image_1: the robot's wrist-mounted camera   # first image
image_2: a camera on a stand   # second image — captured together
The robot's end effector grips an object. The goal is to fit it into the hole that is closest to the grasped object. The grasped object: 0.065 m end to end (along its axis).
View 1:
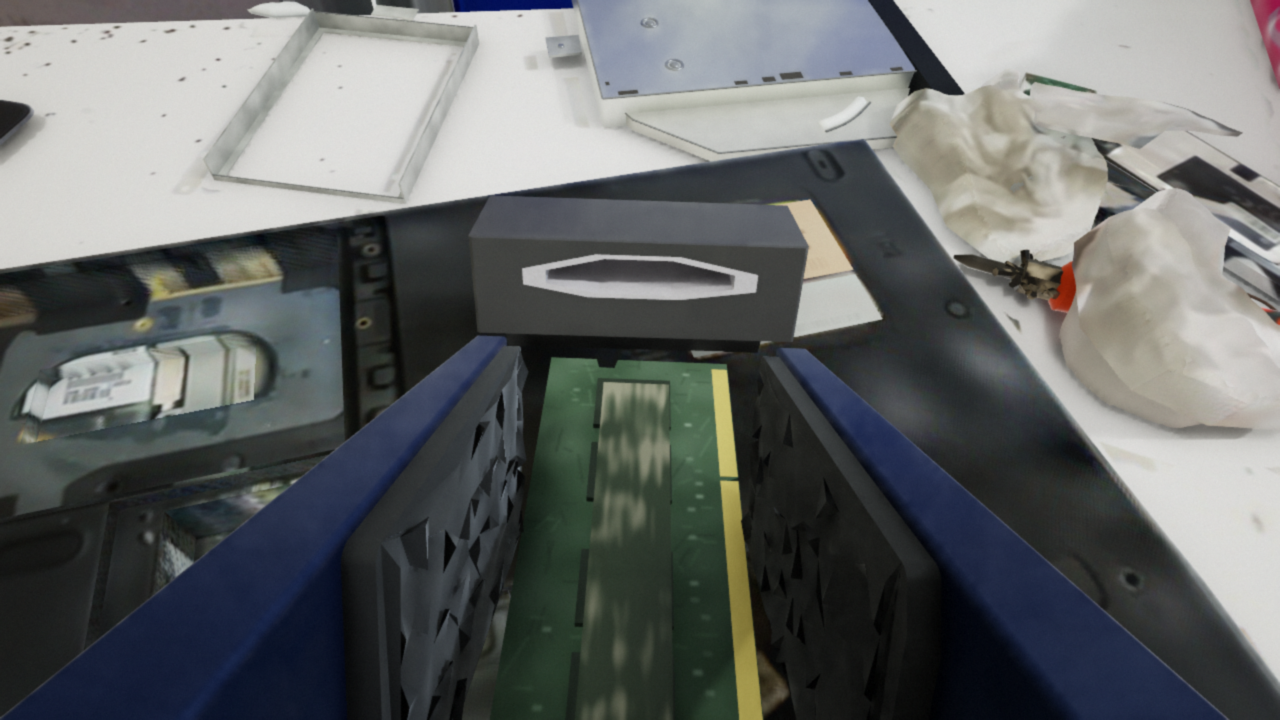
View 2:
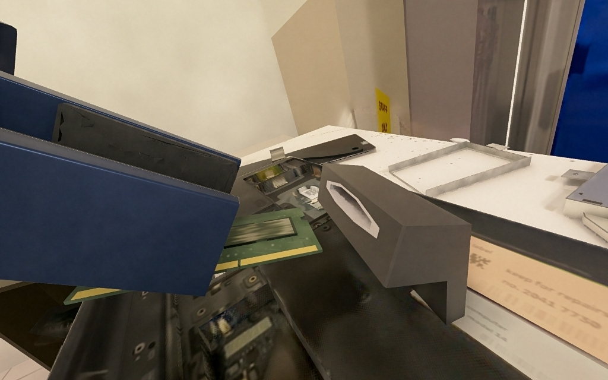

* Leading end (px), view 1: (639, 363)
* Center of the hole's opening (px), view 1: (640, 277)
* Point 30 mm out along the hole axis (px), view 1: (640, 369)
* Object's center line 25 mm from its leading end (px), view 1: (635, 482)
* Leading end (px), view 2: (309, 226)
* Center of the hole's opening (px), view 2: (346, 201)
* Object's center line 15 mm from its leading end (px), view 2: (267, 233)
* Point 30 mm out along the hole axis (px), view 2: (262, 201)
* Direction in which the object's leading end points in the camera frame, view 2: [0.97, -0.14, 0.21]
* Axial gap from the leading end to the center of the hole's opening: 13 mm
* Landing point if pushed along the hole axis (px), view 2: (342, 225)
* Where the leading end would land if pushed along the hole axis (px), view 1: (639, 326)
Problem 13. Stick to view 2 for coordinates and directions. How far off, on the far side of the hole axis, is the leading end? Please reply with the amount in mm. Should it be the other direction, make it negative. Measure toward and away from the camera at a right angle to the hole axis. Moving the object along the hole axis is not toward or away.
4
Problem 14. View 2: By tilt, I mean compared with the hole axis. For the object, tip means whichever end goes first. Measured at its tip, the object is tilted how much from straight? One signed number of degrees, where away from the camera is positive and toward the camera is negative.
-6°
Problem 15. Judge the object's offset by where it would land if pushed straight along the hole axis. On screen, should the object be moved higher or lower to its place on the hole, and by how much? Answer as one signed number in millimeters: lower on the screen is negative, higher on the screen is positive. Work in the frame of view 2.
+9 mm
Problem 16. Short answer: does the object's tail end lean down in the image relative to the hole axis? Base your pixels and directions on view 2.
Yes
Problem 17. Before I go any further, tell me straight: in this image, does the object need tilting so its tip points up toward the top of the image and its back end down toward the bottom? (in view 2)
No
